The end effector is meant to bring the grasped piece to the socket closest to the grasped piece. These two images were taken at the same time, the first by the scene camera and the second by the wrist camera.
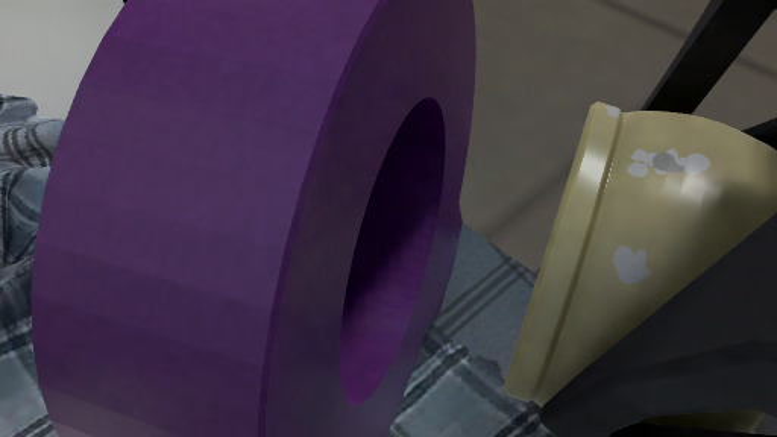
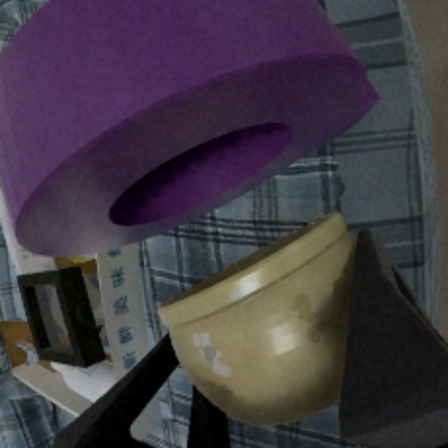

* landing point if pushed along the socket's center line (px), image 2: [201, 173]
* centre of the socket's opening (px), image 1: [400, 251]
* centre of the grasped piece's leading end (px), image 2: [247, 260]
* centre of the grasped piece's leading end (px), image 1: [546, 247]
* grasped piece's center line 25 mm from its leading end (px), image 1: [653, 280]
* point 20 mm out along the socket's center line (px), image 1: [477, 271]
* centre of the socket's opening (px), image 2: [203, 180]
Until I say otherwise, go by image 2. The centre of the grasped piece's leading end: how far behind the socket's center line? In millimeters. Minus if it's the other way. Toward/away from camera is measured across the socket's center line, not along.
-10
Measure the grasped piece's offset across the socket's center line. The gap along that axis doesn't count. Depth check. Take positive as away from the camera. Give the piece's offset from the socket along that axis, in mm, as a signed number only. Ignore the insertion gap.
-10
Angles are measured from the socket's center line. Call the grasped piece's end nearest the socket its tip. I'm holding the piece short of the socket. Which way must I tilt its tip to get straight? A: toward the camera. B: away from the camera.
B
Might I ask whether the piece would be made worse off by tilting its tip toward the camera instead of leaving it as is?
Yes
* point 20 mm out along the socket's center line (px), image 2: [227, 226]
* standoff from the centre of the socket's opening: 35 mm
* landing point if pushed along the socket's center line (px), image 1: [407, 214]
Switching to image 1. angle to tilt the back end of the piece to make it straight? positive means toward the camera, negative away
+2°
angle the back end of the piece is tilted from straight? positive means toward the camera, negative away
-2°
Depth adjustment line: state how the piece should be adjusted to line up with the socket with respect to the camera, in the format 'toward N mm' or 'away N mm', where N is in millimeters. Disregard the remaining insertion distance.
away 3 mm
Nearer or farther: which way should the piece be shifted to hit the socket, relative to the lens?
Farther
